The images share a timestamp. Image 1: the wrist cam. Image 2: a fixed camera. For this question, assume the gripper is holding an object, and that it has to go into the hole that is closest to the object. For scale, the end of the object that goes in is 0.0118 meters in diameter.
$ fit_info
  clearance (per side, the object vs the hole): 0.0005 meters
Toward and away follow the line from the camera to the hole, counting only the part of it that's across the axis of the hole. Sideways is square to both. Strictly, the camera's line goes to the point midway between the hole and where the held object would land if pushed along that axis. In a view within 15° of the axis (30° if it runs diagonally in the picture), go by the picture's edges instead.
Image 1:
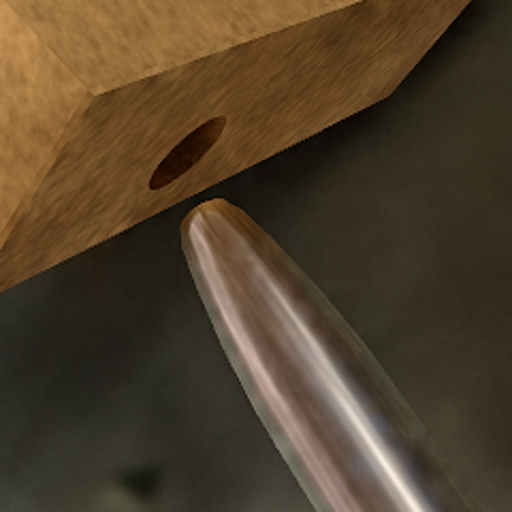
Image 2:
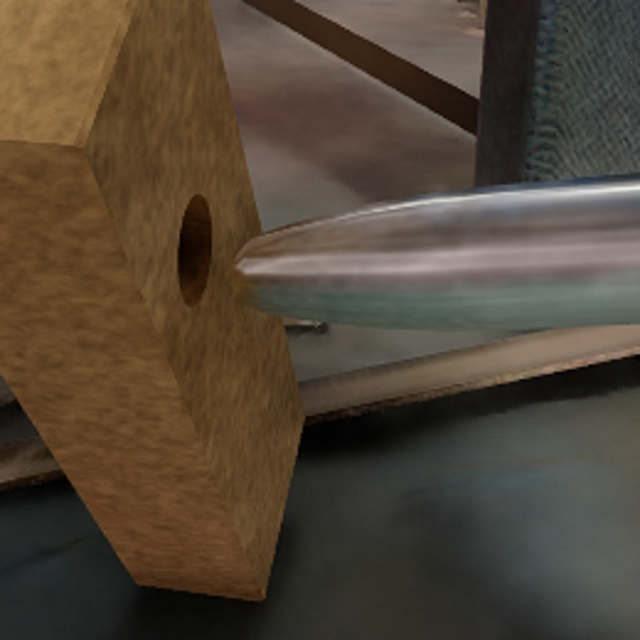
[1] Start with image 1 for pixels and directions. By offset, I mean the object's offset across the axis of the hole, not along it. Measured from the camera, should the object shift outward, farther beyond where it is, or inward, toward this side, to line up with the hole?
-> Inward
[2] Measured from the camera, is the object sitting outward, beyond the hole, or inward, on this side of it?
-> Outward
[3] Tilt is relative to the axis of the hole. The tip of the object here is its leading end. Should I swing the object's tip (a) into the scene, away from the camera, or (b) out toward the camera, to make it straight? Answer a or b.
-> b
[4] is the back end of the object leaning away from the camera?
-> no
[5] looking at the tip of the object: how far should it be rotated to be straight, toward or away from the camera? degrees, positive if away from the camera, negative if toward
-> -11°
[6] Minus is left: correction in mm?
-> 4 mm
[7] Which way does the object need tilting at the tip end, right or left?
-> Left
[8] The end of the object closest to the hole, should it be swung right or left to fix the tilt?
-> It should be swung left.
